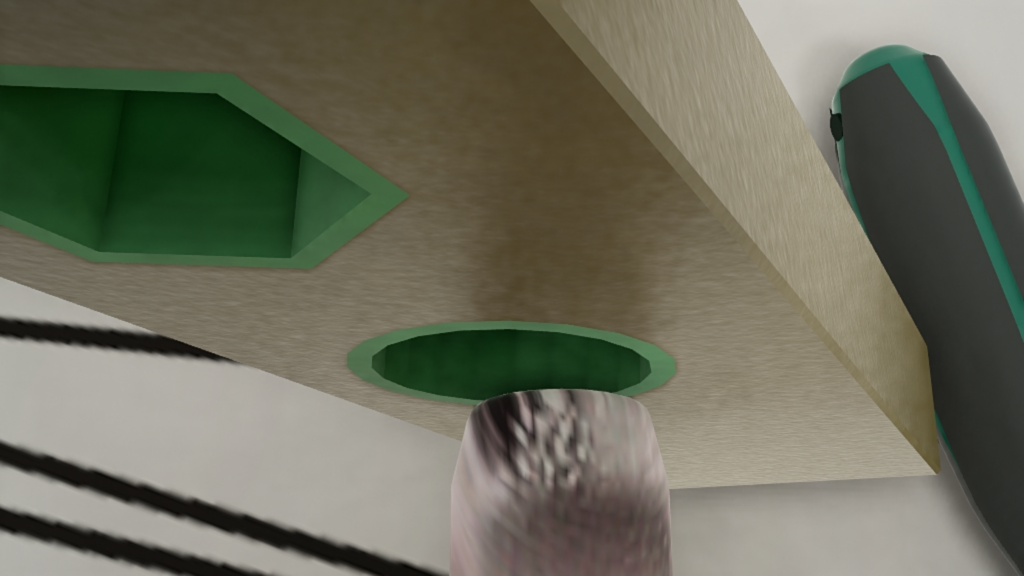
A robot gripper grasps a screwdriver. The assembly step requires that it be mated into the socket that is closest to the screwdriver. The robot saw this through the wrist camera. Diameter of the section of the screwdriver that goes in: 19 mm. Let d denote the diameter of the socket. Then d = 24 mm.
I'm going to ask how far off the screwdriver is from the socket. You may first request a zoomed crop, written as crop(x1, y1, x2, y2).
crop(320, 26, 870, 576)
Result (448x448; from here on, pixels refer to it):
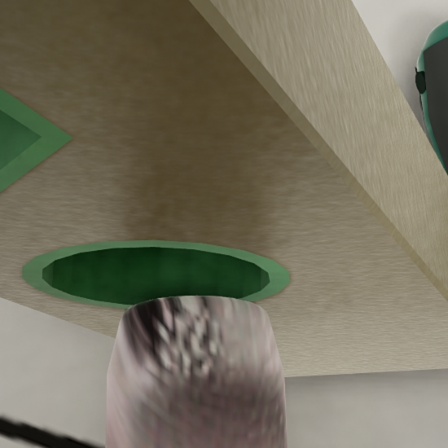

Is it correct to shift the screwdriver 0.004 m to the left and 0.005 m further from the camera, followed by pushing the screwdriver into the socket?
Not yet. That move goes the wrong way. Shift the screwdriver 0.004 m to the left and 0.005 m nearer to the camera. Then push it straight in.

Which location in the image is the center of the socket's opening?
(155, 280)

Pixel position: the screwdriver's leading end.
(194, 301)

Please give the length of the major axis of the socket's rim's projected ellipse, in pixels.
228 px

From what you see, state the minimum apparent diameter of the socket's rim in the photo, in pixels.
59 px

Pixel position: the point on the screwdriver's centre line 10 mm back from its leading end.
(195, 392)

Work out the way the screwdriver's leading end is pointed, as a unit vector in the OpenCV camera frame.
[0.00, -0.95, 0.31]

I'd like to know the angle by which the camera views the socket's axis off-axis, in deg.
75°

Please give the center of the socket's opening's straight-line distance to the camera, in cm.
9.2 cm

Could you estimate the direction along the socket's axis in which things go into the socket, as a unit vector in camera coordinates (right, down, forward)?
[0.02, -0.94, 0.33]

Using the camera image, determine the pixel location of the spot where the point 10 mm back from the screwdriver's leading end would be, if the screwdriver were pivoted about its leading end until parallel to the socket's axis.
(193, 392)

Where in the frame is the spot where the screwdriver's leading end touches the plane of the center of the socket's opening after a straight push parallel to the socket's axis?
(194, 291)
